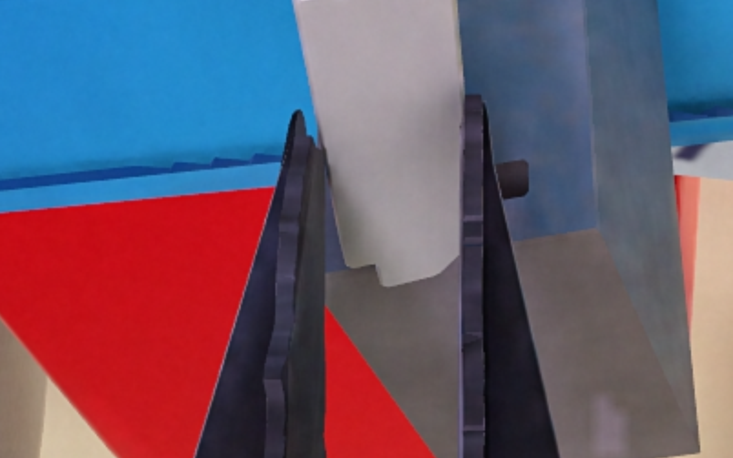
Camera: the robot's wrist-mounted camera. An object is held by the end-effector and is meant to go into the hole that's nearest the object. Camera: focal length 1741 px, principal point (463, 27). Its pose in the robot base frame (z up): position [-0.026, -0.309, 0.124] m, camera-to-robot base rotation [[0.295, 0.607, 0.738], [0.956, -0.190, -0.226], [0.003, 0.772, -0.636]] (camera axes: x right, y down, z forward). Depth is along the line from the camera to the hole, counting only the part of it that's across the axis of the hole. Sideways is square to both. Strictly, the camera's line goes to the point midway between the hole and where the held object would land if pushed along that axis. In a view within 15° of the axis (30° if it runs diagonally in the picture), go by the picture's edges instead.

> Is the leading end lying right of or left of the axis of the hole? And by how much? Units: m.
left, 0.0071 m
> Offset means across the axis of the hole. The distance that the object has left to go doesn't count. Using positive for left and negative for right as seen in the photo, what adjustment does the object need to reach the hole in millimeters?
-7.1 mm
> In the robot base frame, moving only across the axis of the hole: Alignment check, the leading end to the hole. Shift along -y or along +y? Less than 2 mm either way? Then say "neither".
+y
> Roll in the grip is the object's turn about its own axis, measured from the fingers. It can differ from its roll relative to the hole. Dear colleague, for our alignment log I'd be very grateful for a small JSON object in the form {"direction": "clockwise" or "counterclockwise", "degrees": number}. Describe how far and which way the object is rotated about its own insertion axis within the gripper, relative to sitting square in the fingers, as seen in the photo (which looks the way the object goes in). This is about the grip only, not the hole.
{"direction": "counterclockwise", "degrees": 15}
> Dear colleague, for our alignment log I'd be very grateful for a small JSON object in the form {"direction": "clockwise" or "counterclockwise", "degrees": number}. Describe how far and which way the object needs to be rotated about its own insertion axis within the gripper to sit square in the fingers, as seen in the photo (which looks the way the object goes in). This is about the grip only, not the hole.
{"direction": "clockwise", "degrees": 15}
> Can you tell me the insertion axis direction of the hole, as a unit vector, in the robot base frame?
[1.00, 0.00, 0.00]
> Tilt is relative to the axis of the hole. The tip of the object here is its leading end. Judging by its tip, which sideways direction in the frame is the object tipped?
Left
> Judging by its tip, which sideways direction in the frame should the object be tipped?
Right
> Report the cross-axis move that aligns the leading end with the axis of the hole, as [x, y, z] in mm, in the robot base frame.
[0.0, 3.3, -9.8]
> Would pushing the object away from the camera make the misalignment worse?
No
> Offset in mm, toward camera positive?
7.5 mm
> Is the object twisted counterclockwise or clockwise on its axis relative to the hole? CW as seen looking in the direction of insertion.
counterclockwise
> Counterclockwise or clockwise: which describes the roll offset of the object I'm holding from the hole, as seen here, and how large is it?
Counterclockwise, 14°.
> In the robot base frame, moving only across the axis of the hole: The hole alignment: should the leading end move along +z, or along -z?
-z
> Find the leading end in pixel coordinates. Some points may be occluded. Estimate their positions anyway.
(414, 266)
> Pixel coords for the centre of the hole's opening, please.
(464, 188)
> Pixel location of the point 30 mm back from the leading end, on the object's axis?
(382, 38)
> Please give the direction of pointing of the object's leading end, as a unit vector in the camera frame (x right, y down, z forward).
[0.05, 0.64, 0.76]
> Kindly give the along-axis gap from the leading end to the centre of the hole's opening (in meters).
0.0039 m
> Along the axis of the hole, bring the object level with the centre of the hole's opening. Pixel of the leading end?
(428, 289)
